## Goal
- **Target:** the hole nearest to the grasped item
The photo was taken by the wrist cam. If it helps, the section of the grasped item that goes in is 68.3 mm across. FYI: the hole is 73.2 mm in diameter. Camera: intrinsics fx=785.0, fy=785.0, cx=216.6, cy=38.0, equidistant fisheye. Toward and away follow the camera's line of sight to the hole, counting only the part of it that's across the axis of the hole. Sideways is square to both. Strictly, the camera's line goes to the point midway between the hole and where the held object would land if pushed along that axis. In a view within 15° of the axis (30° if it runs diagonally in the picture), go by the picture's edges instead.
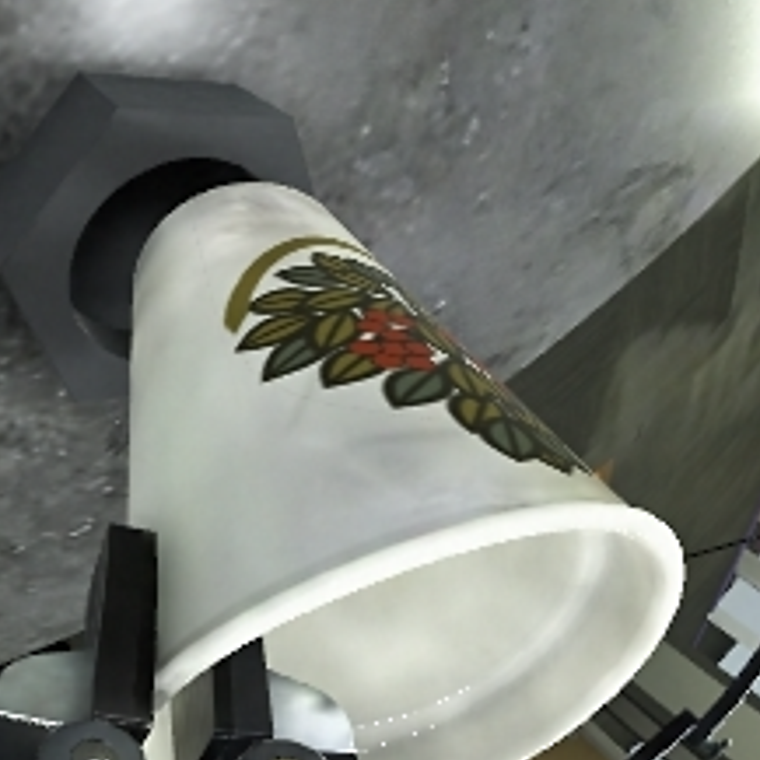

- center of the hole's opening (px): (182, 266)
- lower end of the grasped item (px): (243, 280)
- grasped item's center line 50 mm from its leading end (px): (282, 377)
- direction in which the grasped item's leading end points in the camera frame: [-0.16, -0.20, 0.97]
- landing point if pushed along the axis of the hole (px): (215, 252)
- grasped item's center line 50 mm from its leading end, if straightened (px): (336, 371)
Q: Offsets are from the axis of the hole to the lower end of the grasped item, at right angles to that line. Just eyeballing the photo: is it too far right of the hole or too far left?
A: It's too far right.
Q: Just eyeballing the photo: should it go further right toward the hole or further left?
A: It should go further left.
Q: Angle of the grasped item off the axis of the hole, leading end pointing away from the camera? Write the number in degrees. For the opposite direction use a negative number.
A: 12
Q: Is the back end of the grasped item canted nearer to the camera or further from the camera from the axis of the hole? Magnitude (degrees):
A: nearer, 12 degrees
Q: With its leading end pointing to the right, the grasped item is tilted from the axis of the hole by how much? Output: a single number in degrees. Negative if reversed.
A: 12
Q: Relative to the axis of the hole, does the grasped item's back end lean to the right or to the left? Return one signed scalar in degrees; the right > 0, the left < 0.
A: -12
